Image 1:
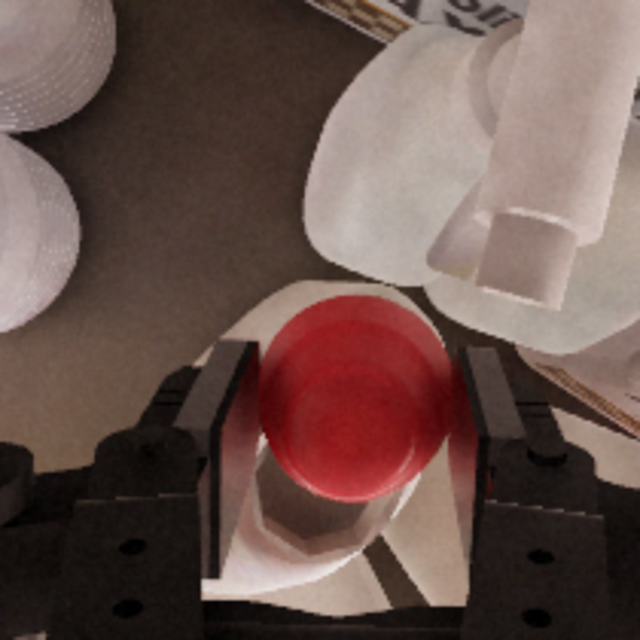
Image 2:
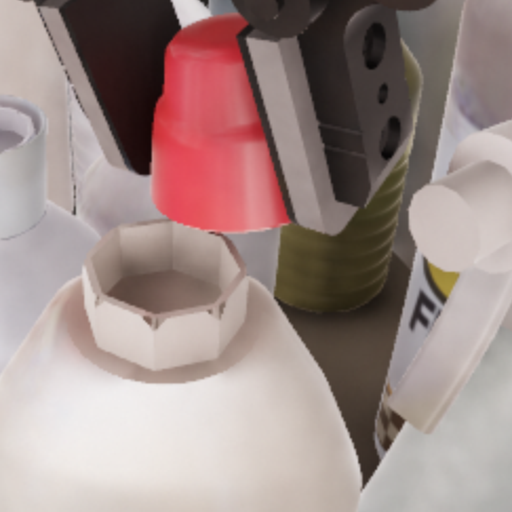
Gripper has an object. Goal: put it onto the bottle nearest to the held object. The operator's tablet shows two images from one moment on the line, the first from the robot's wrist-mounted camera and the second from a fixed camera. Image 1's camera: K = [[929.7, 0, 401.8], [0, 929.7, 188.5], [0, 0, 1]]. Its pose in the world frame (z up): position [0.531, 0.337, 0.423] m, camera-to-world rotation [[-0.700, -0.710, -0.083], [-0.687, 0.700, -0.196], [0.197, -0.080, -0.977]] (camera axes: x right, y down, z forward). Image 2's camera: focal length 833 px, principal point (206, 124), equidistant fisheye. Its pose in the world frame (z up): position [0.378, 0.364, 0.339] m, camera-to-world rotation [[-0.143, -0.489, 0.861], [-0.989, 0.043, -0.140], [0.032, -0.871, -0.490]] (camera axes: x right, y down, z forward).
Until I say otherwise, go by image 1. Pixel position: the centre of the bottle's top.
(324, 484)
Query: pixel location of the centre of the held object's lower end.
(356, 393)
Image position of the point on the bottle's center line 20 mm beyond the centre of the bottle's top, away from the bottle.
(338, 512)
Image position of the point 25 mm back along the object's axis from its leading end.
(351, 426)
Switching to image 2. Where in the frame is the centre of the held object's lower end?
(249, 180)
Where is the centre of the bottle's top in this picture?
(165, 263)
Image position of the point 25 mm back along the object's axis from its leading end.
(230, 47)
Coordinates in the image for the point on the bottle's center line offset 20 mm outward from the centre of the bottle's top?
(165, 164)
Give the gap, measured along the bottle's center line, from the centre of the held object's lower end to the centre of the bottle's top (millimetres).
10.0 mm
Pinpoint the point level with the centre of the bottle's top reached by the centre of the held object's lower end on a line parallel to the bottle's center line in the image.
(246, 225)
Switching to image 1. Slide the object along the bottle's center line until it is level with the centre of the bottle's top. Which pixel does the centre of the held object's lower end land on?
(348, 386)
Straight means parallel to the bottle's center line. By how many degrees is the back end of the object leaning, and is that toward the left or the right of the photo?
10.1°, toward the left.
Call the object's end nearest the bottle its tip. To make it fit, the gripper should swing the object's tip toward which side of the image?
Left
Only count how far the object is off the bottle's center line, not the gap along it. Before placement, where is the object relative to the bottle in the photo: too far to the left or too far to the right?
It's too far to the right.
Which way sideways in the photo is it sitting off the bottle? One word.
right
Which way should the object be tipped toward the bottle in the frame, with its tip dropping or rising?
dropping
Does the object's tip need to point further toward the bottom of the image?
Yes
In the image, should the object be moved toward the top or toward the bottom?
Bottom
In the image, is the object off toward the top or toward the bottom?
Top
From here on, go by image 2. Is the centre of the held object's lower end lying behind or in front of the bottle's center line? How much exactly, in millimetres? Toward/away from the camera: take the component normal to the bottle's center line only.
Behind, 11.8 mm
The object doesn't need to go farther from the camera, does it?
No, it doesn't.
